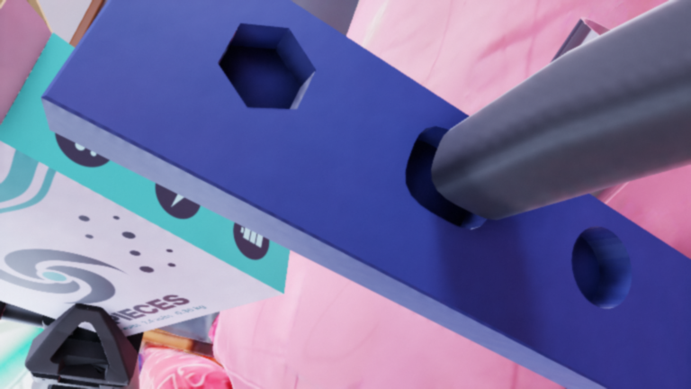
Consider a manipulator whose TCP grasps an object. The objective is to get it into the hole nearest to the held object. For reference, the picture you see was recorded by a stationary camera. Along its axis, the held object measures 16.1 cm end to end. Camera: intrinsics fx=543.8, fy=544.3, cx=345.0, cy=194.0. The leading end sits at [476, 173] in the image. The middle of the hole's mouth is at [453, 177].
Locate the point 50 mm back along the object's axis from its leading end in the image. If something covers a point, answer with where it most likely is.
[622, 104]

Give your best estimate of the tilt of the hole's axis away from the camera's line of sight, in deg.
38°

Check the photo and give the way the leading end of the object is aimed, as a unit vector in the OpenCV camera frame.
[-0.27, 0.20, 0.94]

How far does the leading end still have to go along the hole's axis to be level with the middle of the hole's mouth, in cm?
0.4 cm

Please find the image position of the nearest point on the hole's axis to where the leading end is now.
[461, 174]

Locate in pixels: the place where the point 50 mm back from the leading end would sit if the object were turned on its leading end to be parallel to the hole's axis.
[653, 107]

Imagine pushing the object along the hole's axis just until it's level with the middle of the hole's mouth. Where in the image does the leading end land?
[468, 176]

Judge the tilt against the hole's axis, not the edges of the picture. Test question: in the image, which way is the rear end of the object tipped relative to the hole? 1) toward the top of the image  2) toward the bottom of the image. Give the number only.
1

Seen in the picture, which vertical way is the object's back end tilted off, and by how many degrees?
Up, 3°

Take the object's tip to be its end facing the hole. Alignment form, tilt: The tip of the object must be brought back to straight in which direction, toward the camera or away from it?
The tip must be brought back 8° toward the camera.

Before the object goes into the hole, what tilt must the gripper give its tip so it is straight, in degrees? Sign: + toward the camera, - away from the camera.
+8°

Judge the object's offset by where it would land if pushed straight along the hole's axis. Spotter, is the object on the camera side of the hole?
No

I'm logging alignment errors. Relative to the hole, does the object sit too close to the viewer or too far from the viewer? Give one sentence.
It sits too far from the viewer.
